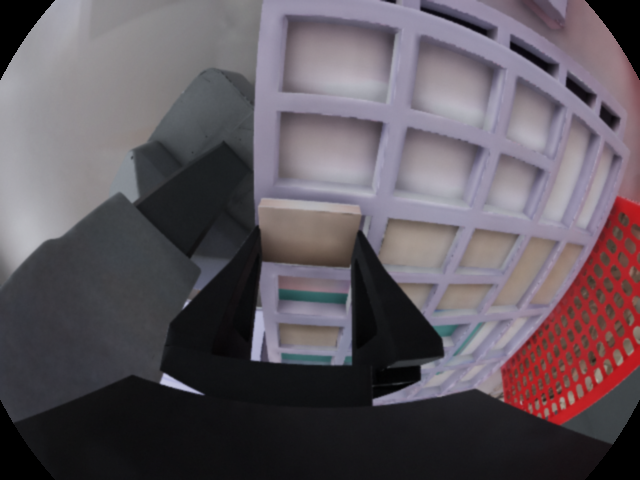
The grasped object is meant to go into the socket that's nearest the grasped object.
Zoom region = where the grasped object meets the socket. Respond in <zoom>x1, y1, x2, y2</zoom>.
<zoom>200, 120, 400, 320</zoom>
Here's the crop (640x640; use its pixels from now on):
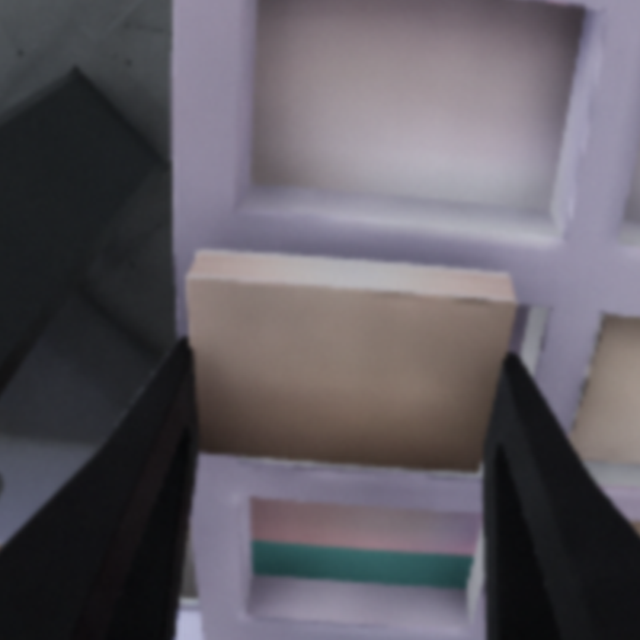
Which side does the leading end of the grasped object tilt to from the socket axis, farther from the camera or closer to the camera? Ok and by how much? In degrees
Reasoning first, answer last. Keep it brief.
If it were straight, the grasped object would be seen about 31° from end-on
It's seen about 35° from end-on
Its back end leans 35 - 31 = 4° farther from the camera, so its leading end points closer to the camera
Answer: 4° closer
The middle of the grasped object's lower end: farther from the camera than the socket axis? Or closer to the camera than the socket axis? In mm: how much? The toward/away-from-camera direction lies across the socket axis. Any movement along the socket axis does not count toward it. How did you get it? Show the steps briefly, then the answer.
Leading end at (347, 350), socket at (384, 389)
Gap along the axis ≈ 3.9 mm
Pushed straight in, it lands at (348, 339)
Its miss has a component of 48.5 px closer to the camera
Scale that way ≈ 4.54 px/mm
Offset = 48.5 / 4.54 = 10.7 mm
Answer: 10.7 mm closer
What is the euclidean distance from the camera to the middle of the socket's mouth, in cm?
15.0 cm
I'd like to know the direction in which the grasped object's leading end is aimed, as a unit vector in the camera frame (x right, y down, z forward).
[0.00, -0.61, 0.79]
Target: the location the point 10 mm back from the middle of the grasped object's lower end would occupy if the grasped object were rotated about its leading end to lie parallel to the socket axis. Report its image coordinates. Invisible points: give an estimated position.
(344, 381)
